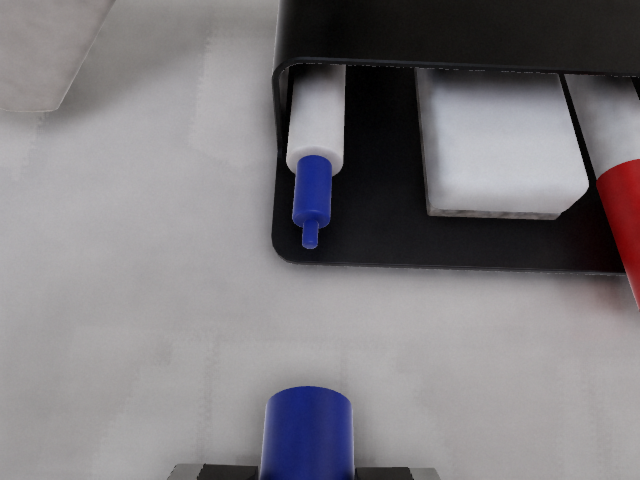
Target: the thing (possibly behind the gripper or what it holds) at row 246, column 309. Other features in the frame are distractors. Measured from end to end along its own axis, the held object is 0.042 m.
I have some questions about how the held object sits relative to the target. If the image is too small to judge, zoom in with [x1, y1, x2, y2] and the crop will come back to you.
[90, 130, 440, 480]
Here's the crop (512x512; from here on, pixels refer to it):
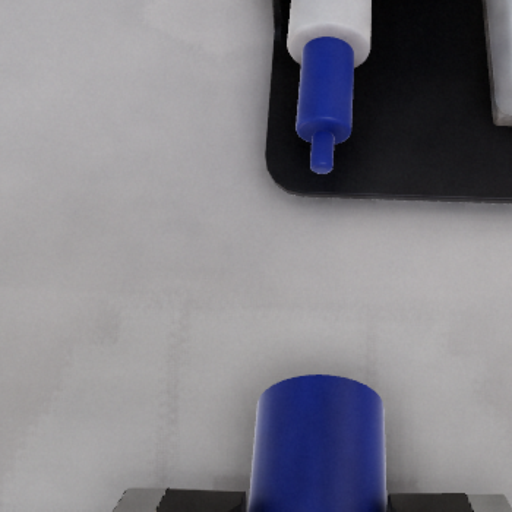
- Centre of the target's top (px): (321, 170)
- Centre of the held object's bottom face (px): (320, 409)
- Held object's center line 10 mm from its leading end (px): (318, 478)
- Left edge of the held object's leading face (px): (257, 407)
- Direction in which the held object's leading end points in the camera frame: [0.01, -0.64, 0.77]
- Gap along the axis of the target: 43 mm
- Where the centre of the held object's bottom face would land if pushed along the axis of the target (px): (330, 151)
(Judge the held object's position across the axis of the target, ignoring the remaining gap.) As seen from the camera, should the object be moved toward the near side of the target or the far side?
far
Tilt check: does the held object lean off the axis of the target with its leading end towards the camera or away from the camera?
Away
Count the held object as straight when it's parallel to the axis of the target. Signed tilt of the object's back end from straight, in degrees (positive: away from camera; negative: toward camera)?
-24°
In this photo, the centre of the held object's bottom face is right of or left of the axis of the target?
Right
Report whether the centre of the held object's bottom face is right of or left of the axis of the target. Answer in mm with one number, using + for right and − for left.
2
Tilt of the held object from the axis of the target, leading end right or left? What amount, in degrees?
0°
